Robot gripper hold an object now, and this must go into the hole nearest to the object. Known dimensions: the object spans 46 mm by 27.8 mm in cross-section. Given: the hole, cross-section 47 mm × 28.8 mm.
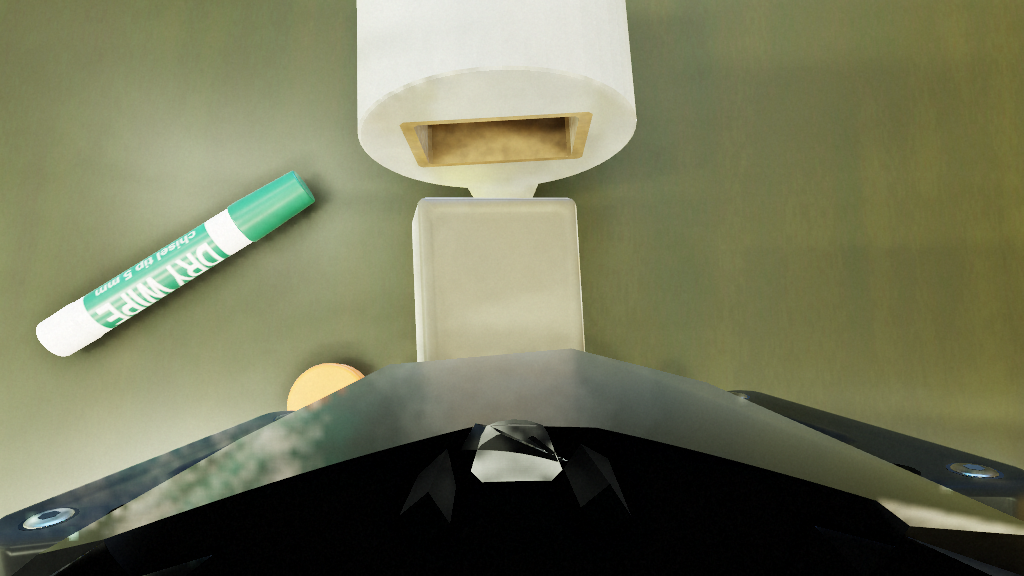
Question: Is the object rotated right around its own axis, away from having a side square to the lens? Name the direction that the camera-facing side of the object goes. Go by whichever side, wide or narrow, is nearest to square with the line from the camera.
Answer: yes

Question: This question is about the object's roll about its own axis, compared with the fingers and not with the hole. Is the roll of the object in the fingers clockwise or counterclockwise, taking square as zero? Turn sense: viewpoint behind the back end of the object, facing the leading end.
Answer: clockwise

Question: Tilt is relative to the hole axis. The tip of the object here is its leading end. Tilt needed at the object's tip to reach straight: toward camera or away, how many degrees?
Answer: Away, 5.7°

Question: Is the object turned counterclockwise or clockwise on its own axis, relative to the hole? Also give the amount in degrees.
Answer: 13.9° clockwise

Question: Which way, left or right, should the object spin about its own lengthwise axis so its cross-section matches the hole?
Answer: left

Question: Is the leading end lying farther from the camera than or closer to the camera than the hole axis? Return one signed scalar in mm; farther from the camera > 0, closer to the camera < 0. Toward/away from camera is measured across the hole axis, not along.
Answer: 2.7

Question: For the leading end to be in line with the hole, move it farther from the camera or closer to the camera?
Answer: closer
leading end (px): (490, 207)
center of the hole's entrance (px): (498, 142)
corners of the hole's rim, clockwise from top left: (412, 125), (579, 116), (571, 156), (429, 164)
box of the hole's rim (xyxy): [412, 116, 579, 164]
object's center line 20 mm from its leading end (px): (493, 272)
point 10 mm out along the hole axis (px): (499, 173)
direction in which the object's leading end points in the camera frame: [-0.05, -1.00, 0.07]
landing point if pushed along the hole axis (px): (487, 146)
